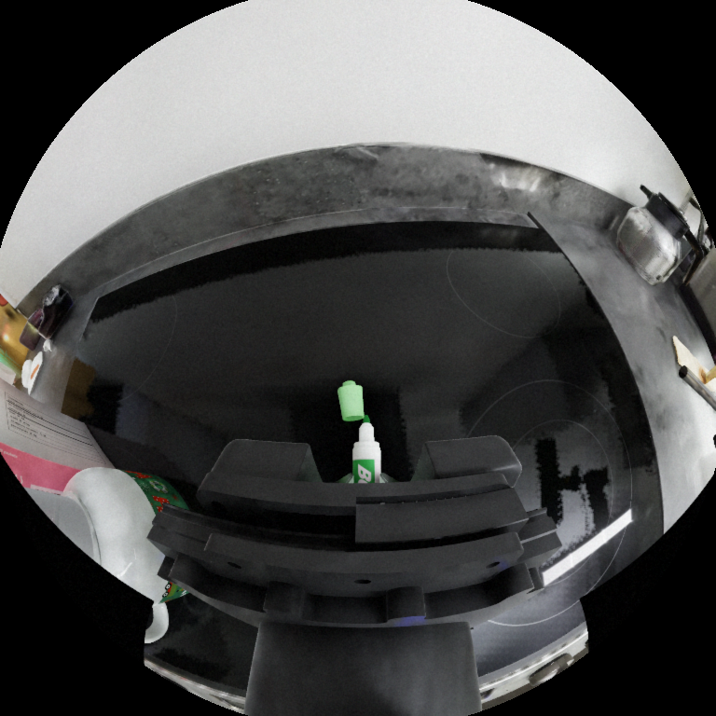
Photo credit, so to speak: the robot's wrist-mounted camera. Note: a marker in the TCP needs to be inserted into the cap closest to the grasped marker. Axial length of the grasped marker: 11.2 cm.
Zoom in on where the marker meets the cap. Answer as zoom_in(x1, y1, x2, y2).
zoom_in(330, 370, 430, 470)
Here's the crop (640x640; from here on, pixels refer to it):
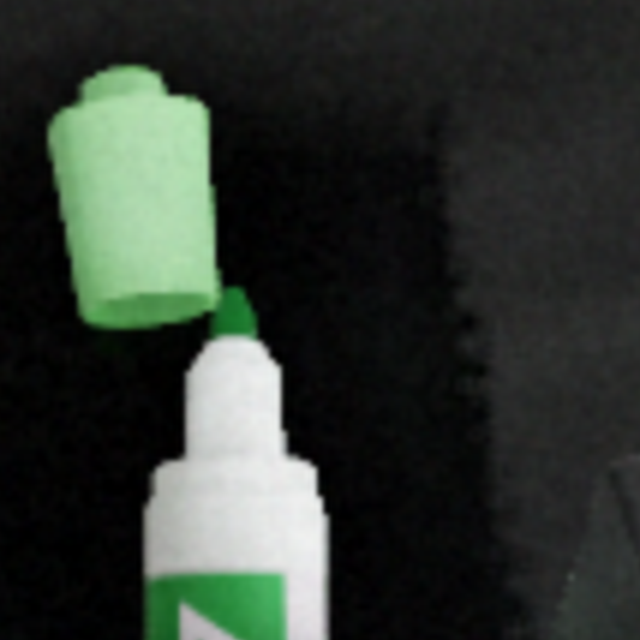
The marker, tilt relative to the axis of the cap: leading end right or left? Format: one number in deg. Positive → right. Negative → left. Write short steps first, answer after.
Leading end at (233, 287)
30 mm back along its center line: (235, 577)
If it were straight, that would be at (275, 575)
The difference has a component of 40.1 px left
At about 10.26 px/mm, that's 40.1 / 10.26 = 3.9 mm
Its rear end leans asin(3.9 / 30) = 7° that way, so its leading end points right
So: 7
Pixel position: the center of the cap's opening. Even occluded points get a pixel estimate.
(150, 309)
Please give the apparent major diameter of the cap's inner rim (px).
124
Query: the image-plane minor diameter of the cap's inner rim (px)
30
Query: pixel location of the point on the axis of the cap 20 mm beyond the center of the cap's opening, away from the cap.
(173, 482)
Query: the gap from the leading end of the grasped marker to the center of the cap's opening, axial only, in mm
3.2
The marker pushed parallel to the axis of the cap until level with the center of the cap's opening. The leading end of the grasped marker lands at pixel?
(228, 258)
